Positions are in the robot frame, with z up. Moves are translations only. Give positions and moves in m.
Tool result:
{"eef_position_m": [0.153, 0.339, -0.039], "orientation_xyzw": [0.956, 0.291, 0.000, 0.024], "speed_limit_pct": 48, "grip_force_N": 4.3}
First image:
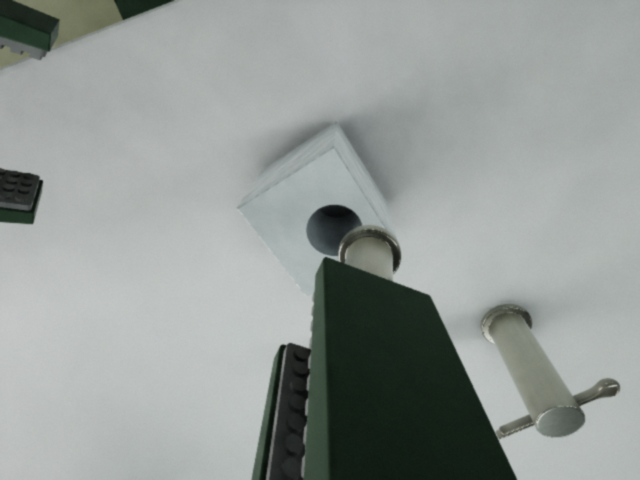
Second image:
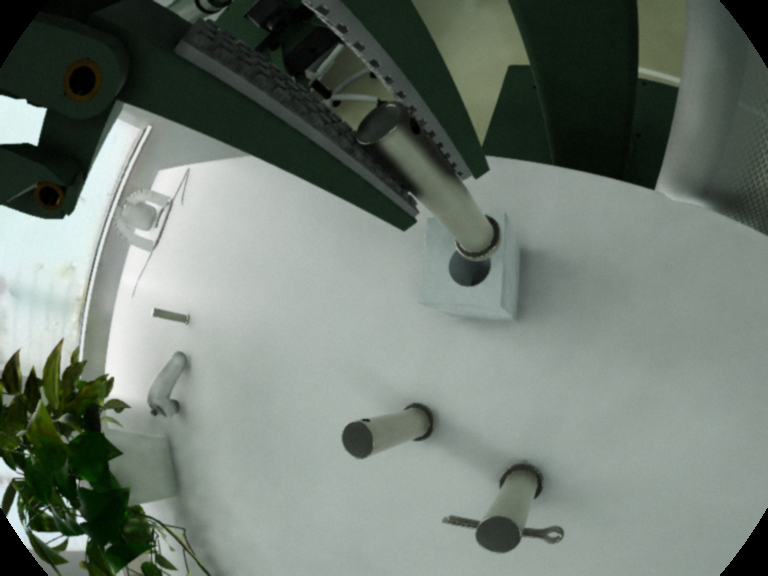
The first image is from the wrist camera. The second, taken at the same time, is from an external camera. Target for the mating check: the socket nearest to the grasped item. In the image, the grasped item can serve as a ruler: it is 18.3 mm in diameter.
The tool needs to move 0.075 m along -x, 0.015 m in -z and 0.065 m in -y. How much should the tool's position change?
[-0.075, -0.065, -0.015]
